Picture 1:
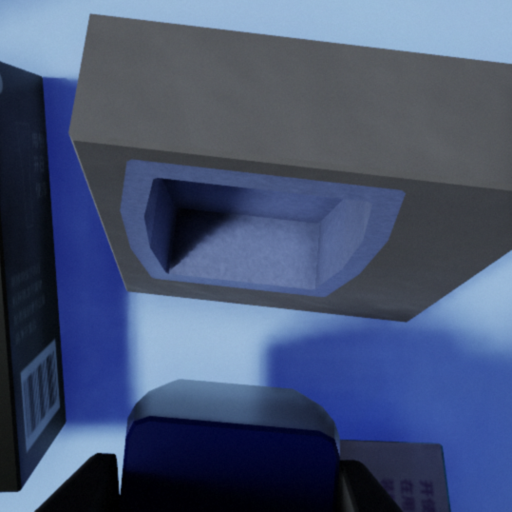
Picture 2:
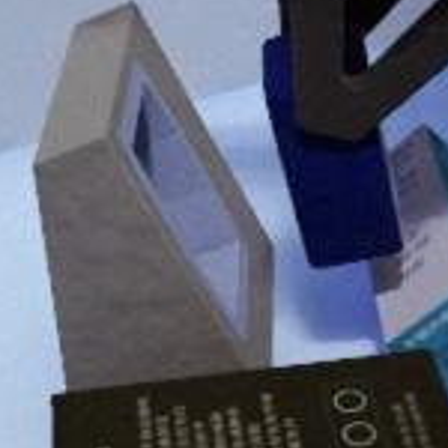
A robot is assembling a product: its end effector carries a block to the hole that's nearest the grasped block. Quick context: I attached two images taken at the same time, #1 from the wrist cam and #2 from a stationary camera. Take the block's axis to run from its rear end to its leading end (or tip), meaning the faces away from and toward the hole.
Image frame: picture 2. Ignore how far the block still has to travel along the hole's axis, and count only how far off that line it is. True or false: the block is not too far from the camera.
True

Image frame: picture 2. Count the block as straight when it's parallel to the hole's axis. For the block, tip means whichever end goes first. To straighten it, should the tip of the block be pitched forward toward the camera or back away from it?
The tip should be pitched back away from the camera.

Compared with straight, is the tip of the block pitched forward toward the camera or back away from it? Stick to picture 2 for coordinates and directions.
The tip is pitched forward toward the camera.

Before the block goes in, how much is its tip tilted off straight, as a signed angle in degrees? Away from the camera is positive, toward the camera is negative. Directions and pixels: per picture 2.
-7°

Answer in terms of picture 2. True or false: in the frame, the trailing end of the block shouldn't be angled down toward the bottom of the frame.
True

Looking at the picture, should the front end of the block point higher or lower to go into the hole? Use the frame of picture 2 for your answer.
lower

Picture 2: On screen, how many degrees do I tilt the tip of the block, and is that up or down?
10°, down

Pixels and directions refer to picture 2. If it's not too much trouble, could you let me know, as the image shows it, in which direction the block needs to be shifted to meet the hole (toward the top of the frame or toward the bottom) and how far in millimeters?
Toward the bottom of the frame, 1.8 mm

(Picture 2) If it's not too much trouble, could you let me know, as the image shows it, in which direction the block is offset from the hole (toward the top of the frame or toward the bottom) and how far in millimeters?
Toward the top of the frame, 1.8 mm
